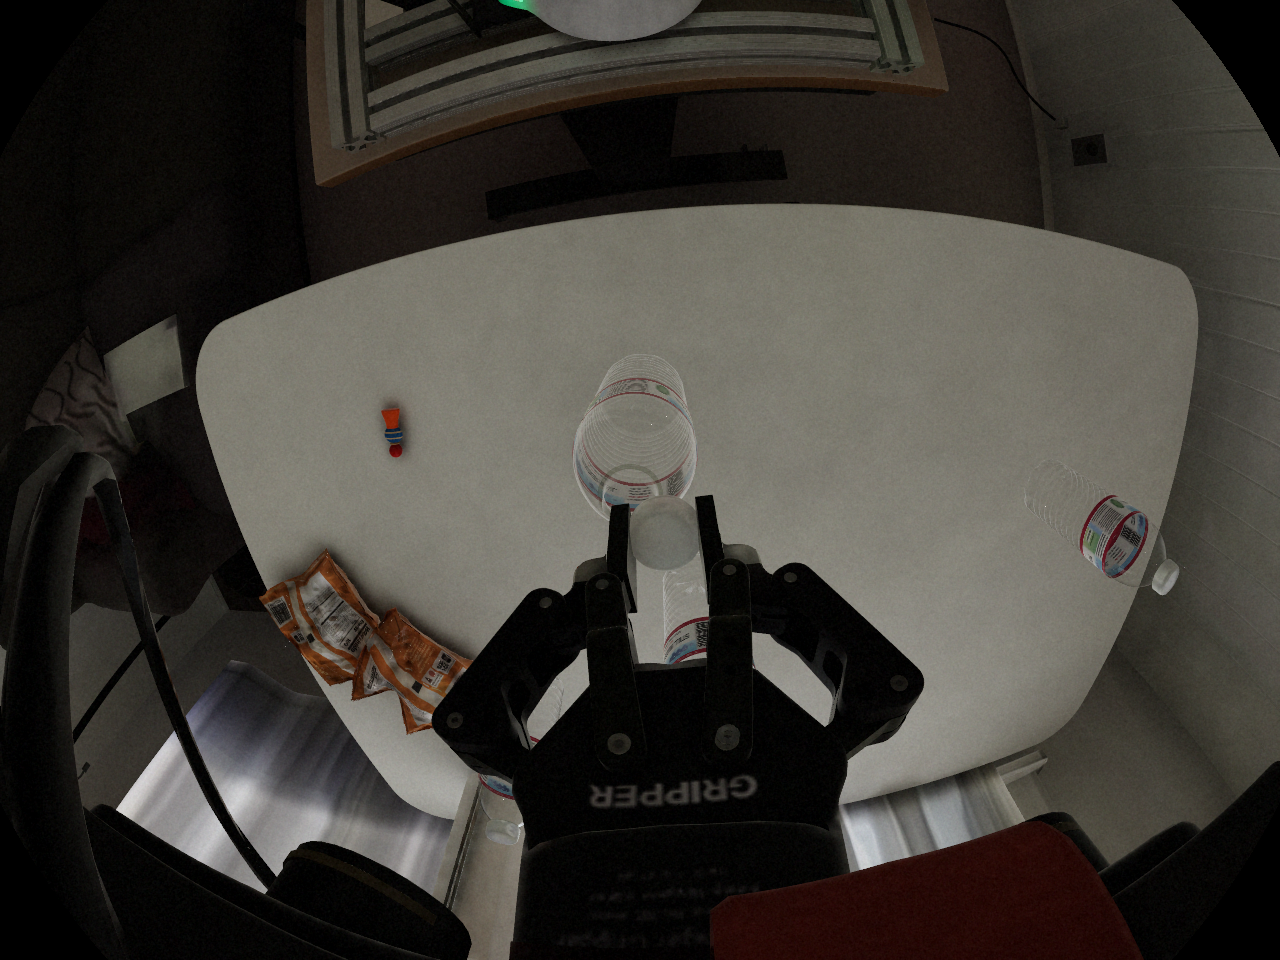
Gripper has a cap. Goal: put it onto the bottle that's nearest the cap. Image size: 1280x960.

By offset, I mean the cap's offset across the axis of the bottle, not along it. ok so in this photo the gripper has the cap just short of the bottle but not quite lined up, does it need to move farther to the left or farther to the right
farther to the left
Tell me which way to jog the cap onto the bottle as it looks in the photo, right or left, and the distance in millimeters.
Left, 14.0 millimeters
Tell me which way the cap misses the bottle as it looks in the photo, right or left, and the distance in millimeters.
Right, 14.0 millimeters
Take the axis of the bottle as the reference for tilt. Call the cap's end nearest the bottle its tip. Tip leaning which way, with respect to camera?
Away from the camera.
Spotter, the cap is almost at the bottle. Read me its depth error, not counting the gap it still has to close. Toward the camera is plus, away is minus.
-5.9 mm
